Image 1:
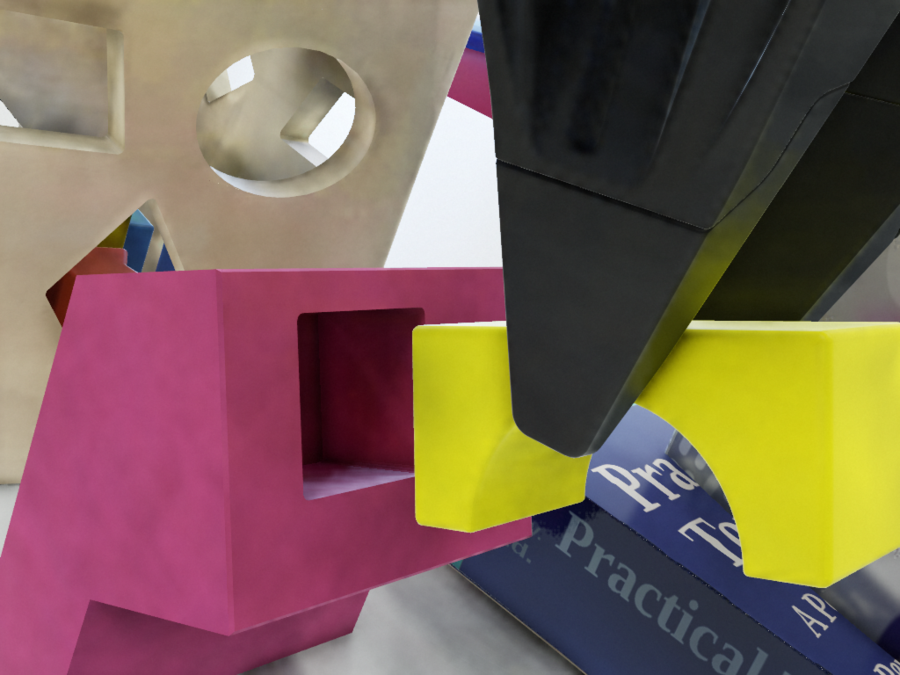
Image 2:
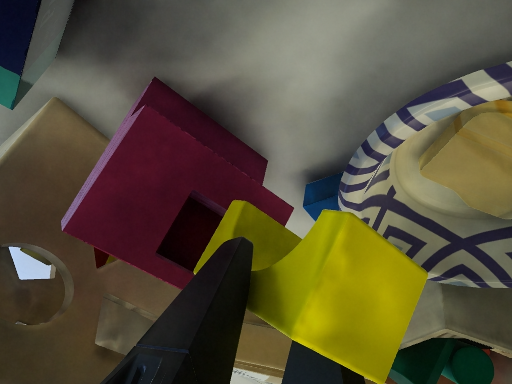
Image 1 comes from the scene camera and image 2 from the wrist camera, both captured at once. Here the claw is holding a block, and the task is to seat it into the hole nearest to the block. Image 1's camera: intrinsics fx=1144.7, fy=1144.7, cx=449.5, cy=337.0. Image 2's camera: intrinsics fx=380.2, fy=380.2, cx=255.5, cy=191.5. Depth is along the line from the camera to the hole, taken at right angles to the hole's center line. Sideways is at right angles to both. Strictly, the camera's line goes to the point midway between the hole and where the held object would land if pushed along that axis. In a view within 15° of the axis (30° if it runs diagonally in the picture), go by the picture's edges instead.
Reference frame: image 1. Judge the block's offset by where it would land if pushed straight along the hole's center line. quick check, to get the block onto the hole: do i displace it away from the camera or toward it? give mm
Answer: away from the camera, 4.9 mm
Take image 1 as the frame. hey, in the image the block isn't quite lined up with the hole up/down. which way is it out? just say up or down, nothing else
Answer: down
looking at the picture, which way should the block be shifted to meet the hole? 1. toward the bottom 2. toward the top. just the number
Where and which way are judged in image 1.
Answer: 2
